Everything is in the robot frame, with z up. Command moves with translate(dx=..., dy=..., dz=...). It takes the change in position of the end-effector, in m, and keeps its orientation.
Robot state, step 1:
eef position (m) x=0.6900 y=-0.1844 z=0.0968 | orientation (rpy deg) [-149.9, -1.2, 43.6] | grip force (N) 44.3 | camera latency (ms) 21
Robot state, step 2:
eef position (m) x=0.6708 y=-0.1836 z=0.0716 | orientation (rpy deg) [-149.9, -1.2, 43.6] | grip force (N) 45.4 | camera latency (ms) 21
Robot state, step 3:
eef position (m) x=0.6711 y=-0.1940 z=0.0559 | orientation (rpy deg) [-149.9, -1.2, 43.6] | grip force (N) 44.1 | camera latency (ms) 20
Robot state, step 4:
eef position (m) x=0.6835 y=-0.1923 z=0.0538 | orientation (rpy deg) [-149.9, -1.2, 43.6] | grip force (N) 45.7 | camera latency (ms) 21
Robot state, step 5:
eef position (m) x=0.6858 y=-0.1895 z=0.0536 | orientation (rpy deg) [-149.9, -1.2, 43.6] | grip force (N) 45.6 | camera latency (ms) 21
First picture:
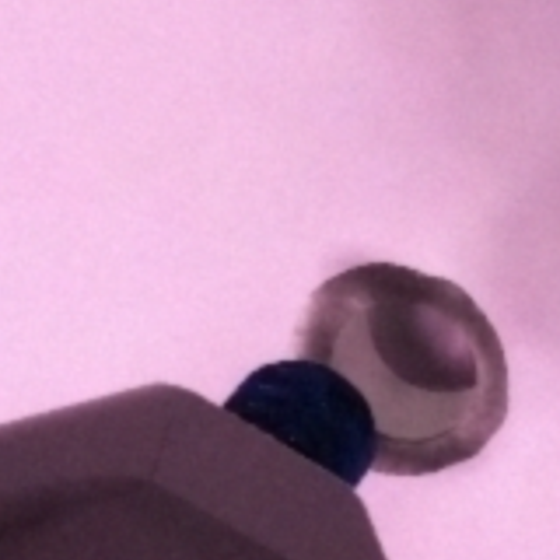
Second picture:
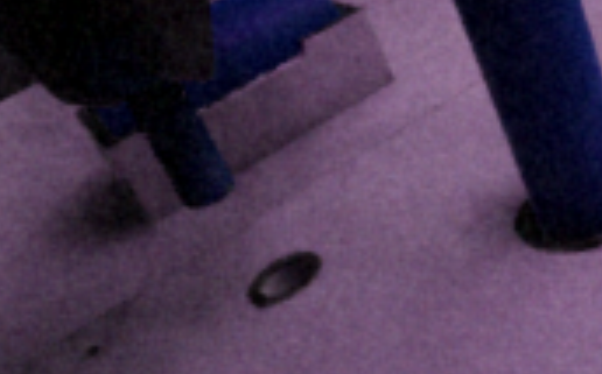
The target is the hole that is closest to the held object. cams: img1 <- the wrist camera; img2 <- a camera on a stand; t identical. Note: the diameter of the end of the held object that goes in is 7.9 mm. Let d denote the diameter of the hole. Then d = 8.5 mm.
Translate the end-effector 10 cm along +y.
translate(dx=0.0000, dy=0.1000, dz=0.0000)
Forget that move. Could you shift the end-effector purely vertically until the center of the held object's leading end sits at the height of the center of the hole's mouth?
translate(dx=0.0000, dy=0.0000, dz=-0.0189)
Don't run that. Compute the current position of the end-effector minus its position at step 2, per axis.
x=0.0150 y=-0.0059 z=-0.0180
